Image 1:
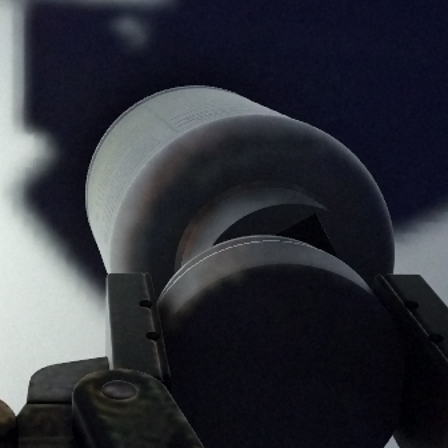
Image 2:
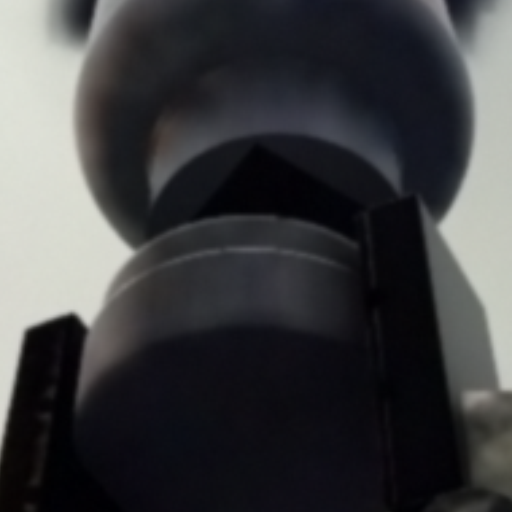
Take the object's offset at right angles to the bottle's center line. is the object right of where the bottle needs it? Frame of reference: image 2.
no
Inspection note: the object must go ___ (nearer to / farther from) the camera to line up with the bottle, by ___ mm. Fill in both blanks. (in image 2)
Nearer to, 7.8 mm
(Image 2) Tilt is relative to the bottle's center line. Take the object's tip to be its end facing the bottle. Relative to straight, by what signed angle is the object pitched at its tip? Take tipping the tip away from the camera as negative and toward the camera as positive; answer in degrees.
+7°
